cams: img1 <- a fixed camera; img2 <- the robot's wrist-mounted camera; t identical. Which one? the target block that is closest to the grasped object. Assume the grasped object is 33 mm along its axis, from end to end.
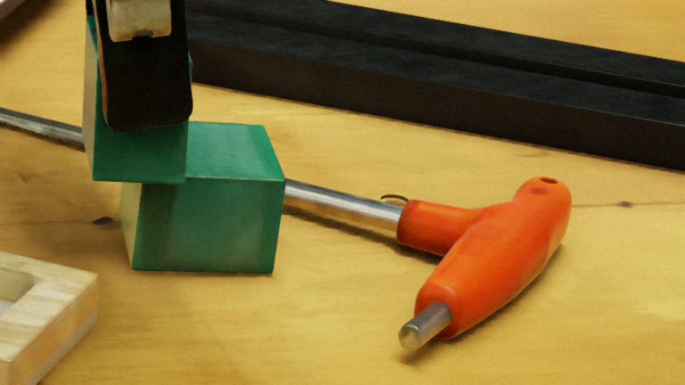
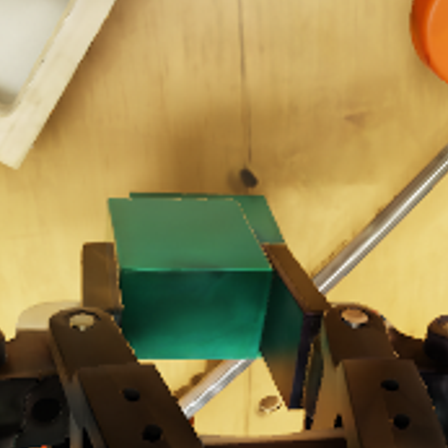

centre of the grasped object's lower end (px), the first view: (132, 159)
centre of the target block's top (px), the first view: (206, 147)
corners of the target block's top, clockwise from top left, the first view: (128, 117), (264, 122), (288, 178), (143, 173)
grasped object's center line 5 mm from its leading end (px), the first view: (133, 141)
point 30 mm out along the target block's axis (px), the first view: (216, 39)
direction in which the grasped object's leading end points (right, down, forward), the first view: [-0.12, 0.92, 0.37]
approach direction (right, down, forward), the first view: [-0.11, 0.92, 0.37]
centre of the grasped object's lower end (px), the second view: (168, 239)
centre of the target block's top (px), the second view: (206, 307)
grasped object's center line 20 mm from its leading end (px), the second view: (178, 286)
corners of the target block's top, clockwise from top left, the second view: (135, 245), (291, 247), (267, 361), (125, 361)
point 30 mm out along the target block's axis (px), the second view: (225, 383)
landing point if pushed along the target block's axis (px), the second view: (168, 238)
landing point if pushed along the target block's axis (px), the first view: (131, 161)

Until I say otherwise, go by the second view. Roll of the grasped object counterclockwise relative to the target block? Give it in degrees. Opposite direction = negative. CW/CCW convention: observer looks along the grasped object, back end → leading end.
+1

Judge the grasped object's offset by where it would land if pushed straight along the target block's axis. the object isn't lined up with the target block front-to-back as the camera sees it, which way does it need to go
back, away from the camera

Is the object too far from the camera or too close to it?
Too close to the camera, by 23 mm.

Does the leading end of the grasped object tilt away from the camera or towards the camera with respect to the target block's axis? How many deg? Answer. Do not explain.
1 deg towards

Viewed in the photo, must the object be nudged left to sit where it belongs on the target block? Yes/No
No

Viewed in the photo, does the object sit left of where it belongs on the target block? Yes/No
Yes
